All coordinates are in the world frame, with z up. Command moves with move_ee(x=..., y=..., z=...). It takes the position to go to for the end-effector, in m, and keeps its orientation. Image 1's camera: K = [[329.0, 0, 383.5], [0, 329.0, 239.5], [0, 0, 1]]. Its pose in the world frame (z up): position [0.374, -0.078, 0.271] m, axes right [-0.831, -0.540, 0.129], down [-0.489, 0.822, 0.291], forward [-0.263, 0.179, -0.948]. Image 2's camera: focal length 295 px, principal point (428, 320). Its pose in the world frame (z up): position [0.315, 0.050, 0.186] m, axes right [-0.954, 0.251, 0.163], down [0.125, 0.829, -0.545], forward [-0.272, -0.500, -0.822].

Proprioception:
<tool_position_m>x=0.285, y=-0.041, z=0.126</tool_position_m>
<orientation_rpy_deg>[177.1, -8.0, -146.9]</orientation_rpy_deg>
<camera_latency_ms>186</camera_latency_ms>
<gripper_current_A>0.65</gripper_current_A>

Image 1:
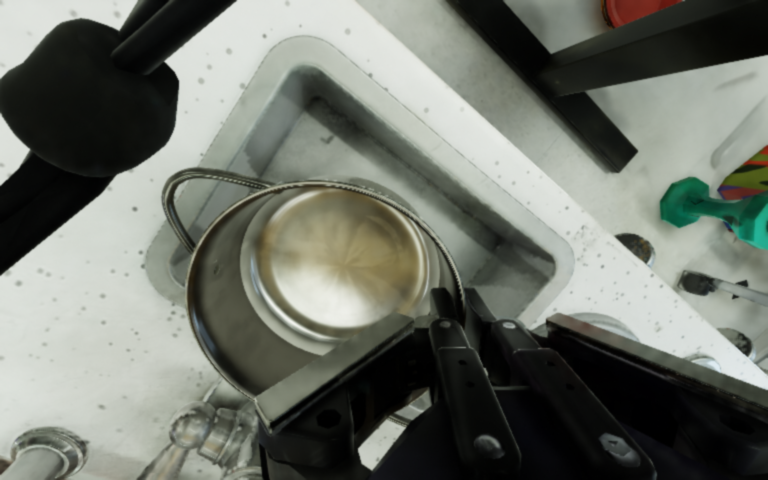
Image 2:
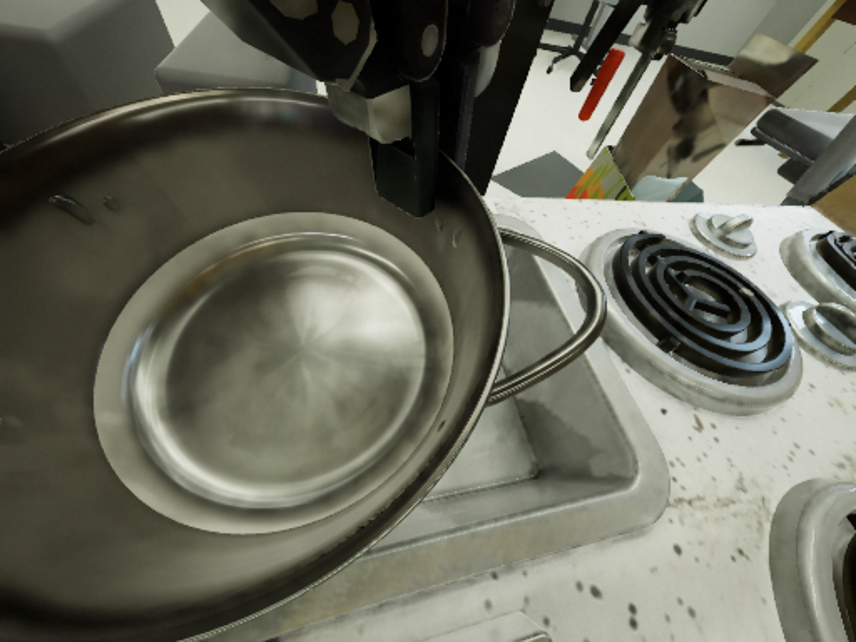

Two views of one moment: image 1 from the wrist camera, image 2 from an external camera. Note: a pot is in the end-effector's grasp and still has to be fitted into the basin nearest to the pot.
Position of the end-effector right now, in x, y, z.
x=0.285, y=-0.041, z=0.126

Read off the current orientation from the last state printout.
[177.1, -8.0, -146.9]
